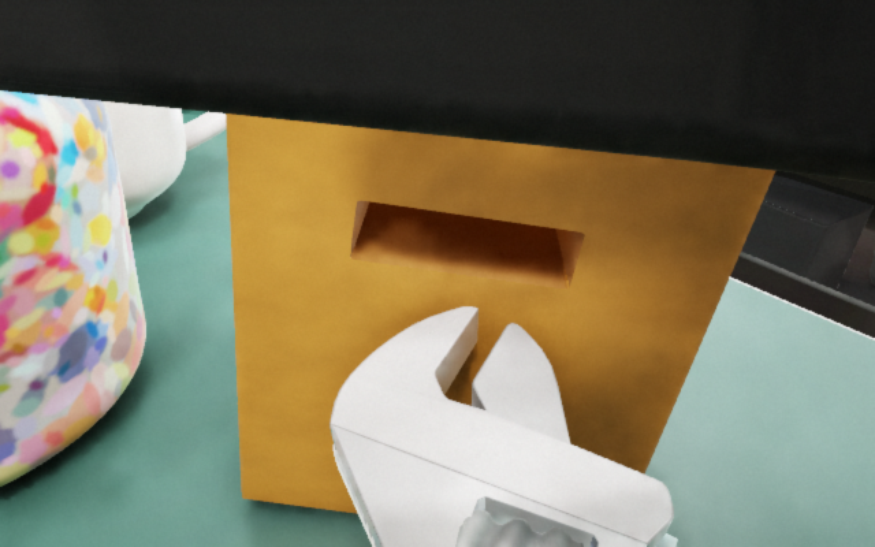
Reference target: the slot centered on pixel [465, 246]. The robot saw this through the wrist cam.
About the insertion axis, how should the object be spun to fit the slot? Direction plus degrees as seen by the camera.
CW 8°
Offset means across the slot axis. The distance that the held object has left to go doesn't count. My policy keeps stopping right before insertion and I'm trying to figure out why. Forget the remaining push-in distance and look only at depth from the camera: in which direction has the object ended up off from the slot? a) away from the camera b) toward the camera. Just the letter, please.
a
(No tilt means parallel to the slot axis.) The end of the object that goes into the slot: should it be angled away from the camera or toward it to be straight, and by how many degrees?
Away from the camera, 13°
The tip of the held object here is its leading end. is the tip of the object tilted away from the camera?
no
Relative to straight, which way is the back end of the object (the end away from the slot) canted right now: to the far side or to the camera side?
Far side
